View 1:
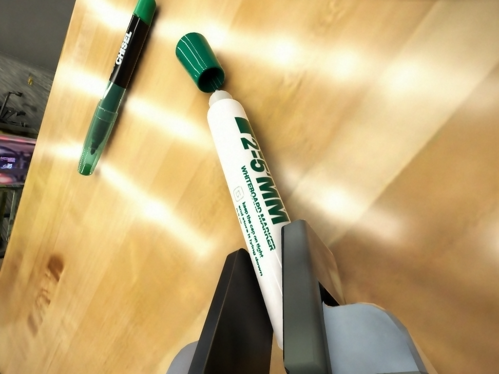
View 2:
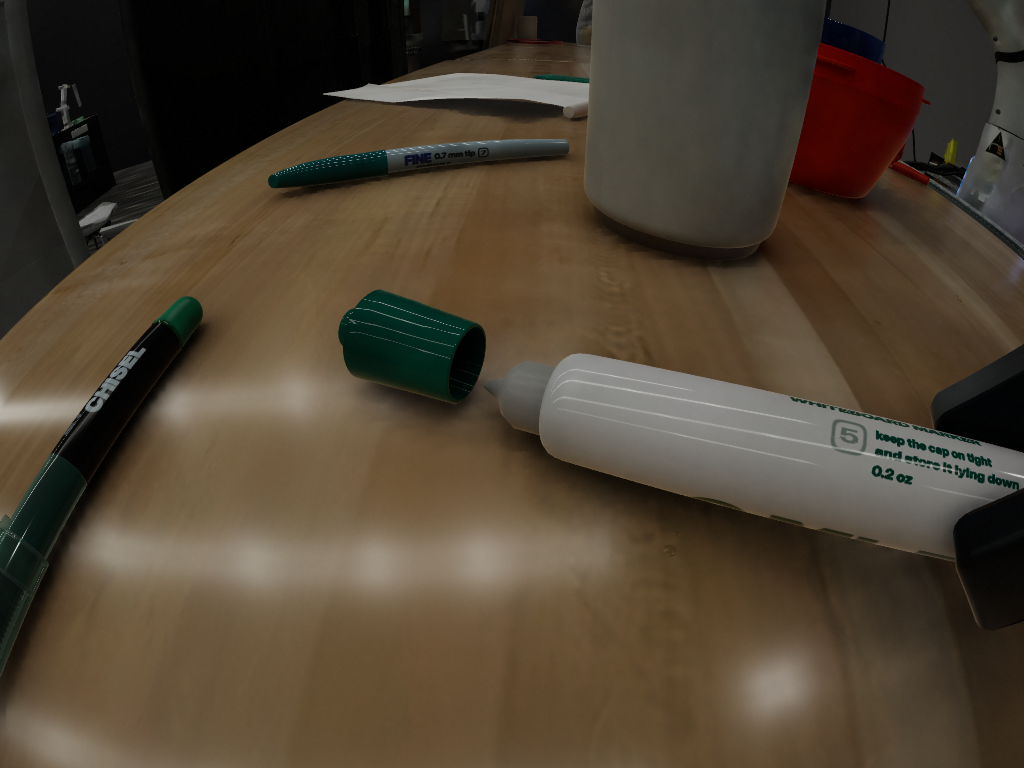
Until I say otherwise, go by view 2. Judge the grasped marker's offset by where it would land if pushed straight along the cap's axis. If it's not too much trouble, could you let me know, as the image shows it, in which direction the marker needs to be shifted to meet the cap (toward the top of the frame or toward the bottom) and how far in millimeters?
Toward the top of the frame, 2.7 mm

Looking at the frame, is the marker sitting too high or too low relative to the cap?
Too low

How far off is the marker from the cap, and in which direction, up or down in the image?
2.7 mm down

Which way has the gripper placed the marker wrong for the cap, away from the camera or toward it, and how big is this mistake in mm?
Away from the camera, 1.0 mm.

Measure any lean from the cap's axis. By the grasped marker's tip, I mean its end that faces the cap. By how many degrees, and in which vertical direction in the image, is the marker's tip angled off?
4° down

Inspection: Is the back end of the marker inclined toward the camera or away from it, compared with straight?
The back end is inclined 12° toward the camera.

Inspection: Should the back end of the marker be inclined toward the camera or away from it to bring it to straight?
The back end should be inclined 12° away from the camera.

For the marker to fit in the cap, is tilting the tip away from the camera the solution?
No
